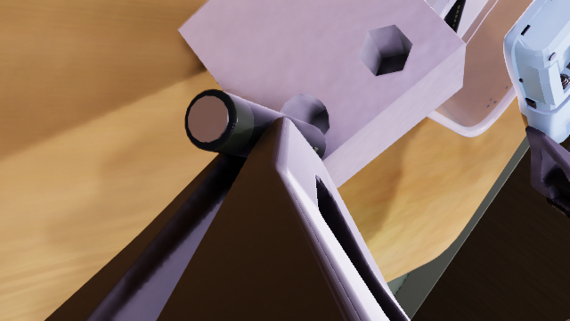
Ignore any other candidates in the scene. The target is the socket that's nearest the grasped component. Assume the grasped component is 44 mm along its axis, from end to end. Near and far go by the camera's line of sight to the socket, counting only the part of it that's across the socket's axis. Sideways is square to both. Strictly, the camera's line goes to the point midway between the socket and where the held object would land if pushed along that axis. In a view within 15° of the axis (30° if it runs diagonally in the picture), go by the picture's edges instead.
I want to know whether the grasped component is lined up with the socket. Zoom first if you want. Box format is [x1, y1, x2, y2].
[200, 30, 390, 220]
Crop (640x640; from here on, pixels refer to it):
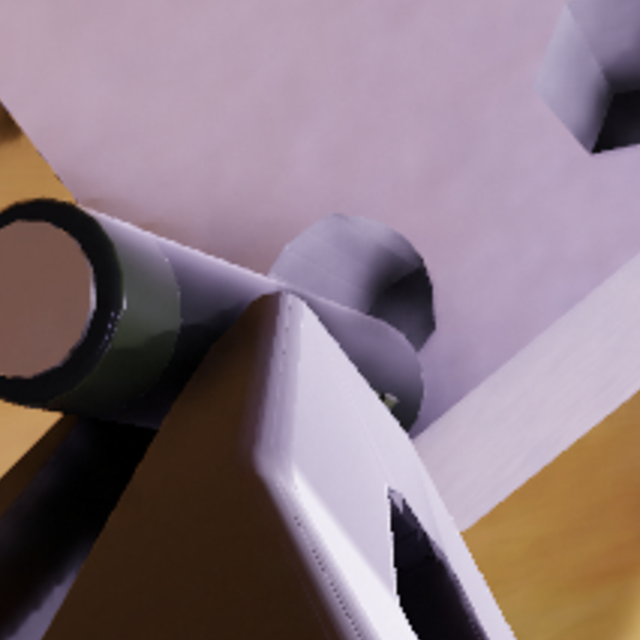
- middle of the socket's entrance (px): [347, 304]
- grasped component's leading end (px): [365, 391]
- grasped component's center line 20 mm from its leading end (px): [240, 357]
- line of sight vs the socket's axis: 18 deg
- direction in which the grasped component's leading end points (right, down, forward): [0.42, 0.08, 0.90]
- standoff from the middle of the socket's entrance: 1.6 mm
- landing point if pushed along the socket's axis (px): [371, 393]
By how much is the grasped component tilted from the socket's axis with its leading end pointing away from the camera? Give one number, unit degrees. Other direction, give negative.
-7
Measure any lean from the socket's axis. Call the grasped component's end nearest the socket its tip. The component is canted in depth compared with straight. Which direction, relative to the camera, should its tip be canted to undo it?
Away from the camera
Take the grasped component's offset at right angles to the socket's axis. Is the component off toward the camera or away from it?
toward
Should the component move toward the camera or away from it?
away
